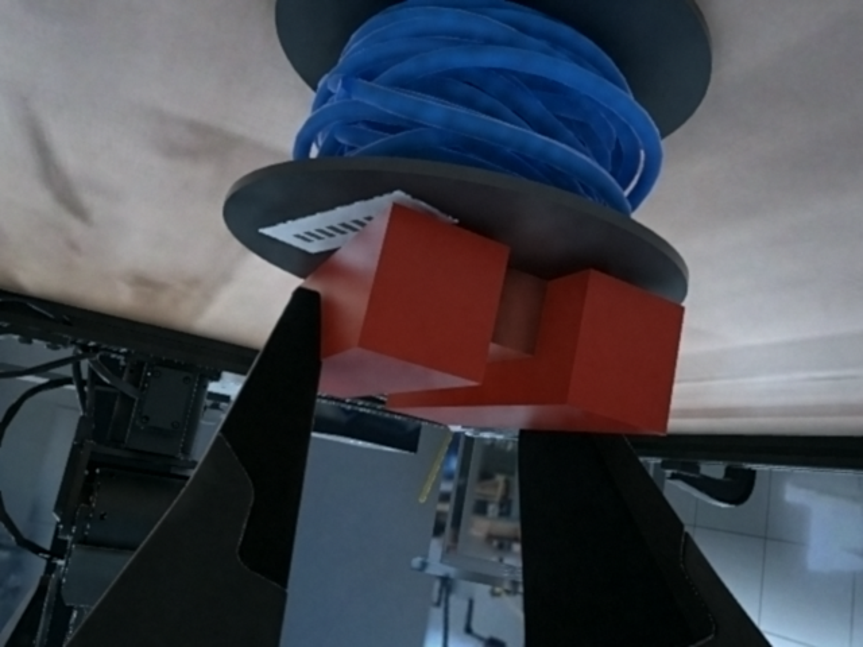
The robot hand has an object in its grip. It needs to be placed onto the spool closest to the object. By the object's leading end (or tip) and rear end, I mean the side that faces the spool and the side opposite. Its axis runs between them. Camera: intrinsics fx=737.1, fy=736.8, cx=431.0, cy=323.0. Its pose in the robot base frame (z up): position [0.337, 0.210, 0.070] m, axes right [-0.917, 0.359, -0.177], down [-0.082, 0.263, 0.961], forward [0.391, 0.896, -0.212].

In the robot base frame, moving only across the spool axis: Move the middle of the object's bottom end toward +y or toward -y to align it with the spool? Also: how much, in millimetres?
-y, 9 mm
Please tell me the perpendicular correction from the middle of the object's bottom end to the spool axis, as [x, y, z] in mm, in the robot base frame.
[-2.3, -8.9, 0.0]
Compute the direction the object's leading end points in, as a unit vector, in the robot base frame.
[-0.04, 0.02, -1.00]
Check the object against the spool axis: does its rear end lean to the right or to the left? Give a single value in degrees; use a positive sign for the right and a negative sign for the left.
-2.2
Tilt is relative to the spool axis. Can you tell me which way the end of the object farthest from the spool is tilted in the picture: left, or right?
Left
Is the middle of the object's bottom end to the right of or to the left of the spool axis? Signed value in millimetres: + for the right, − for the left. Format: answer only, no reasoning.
1
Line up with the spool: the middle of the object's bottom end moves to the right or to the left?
Left
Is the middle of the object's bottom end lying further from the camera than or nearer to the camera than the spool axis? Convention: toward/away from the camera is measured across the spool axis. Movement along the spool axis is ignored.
Further
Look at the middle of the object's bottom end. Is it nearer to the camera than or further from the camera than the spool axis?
Further
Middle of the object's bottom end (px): (453, 297)
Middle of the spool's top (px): (450, 272)
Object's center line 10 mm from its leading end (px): (440, 354)
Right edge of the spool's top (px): (675, 312)
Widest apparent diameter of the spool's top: 472 px
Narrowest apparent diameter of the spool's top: 140 px
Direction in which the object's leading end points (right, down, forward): [0.21, -0.95, 0.21]
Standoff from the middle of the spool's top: 2 mm
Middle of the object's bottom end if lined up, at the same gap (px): (448, 281)
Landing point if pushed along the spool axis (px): (454, 289)
